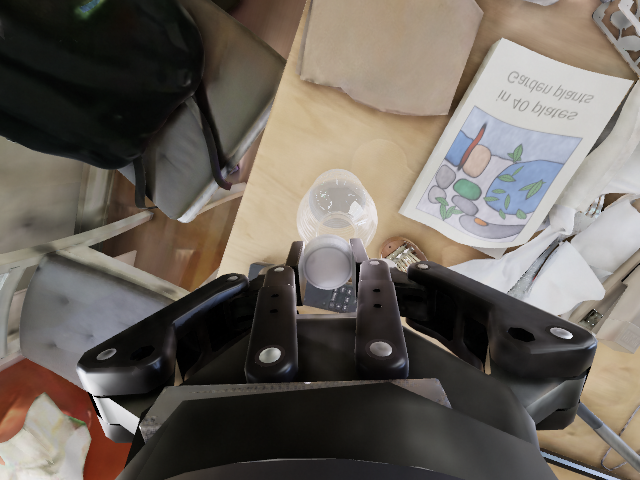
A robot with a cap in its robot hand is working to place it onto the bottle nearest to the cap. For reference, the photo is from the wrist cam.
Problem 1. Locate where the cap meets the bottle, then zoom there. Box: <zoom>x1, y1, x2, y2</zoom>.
<zoom>260, 180, 380, 300</zoom>
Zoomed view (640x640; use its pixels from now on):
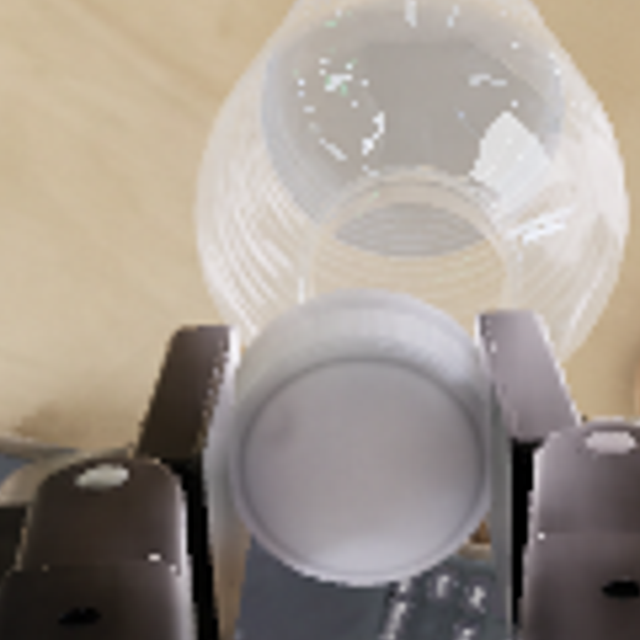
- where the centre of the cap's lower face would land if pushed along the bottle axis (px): (370, 329)
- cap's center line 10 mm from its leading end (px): (363, 458)
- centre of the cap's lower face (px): (362, 415)
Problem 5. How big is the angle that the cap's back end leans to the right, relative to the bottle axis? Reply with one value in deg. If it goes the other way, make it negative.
2.6
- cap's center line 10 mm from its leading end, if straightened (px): (359, 452)
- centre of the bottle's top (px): (408, 279)
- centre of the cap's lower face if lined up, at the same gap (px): (406, 358)
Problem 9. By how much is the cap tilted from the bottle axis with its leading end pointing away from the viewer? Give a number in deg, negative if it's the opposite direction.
-3.8
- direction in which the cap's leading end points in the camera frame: [0.02, -0.36, 0.93]
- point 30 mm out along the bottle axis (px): (406, 358)
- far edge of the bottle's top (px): (401, 387)
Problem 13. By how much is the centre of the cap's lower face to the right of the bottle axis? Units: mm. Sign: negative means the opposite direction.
-4.2
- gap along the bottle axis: 30.0 mm
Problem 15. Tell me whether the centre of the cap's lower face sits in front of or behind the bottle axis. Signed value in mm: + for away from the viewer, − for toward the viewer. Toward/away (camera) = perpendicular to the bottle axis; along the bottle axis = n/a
6.6
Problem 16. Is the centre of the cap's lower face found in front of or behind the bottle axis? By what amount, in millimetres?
6.6 mm behind
